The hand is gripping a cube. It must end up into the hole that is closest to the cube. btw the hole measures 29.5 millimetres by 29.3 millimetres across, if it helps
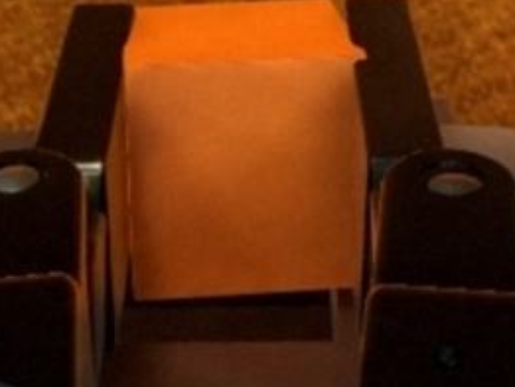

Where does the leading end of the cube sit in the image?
[241, 247]
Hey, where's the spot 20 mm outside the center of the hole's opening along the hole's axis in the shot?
[196, 104]
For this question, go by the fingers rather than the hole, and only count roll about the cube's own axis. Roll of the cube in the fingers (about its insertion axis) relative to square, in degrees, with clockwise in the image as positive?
-6.9°
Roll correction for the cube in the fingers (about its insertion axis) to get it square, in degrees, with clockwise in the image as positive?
6.9°
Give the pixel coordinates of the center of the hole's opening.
[204, 264]
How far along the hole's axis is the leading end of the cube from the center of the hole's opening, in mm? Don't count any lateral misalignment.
2 mm
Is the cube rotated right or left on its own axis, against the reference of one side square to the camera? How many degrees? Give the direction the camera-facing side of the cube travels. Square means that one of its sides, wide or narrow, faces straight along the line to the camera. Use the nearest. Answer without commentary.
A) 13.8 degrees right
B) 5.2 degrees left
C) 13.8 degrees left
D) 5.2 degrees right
D
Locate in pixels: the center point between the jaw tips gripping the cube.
[249, 80]
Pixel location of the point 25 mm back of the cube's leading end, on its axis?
[234, 31]
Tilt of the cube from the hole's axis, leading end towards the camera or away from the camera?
towards
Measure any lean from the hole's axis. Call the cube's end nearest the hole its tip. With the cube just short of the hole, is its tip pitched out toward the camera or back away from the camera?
Out toward the camera
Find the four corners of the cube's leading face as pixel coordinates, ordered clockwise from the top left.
[127, 212], [333, 201], [372, 288], [134, 302]
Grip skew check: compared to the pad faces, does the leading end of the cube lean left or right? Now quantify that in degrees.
right, 0.7 degrees
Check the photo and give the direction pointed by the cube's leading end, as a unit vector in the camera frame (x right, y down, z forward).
[0.04, 0.99, 0.14]
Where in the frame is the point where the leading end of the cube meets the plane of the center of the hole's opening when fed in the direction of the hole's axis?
[242, 264]
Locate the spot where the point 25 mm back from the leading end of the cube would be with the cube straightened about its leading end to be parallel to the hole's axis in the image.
[233, 43]
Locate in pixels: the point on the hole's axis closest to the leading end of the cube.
[203, 248]
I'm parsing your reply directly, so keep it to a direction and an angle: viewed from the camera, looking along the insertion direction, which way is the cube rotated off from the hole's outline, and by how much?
counterclockwise 6.8°
